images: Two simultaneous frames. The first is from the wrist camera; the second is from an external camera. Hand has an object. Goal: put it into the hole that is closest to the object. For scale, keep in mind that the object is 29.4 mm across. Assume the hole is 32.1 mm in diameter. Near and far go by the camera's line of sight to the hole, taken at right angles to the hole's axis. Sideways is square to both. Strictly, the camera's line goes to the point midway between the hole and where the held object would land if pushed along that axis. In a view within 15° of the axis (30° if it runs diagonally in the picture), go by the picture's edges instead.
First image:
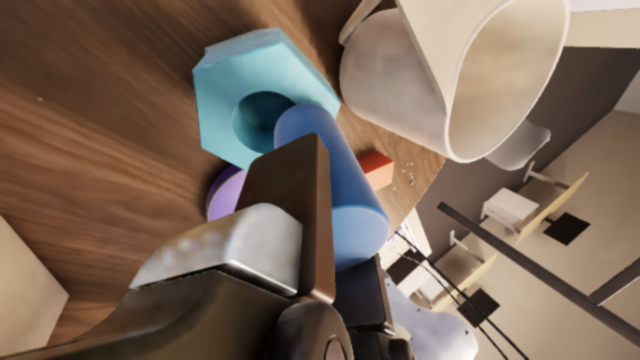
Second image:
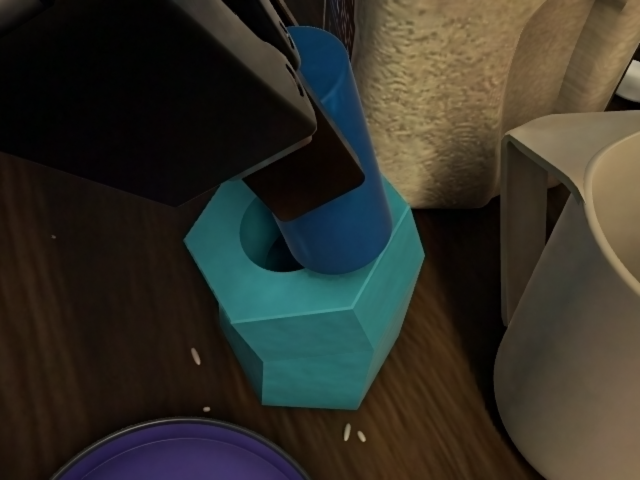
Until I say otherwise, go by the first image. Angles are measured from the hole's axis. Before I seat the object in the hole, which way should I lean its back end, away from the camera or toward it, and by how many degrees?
Away from the camera, by 3.9 degrees.

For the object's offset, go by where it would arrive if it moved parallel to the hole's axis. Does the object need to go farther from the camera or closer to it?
Closer to the camera, by 3.4 mm.

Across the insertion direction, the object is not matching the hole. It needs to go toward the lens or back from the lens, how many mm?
Toward the lens, 3.4 mm.

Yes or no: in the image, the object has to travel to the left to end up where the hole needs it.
Yes
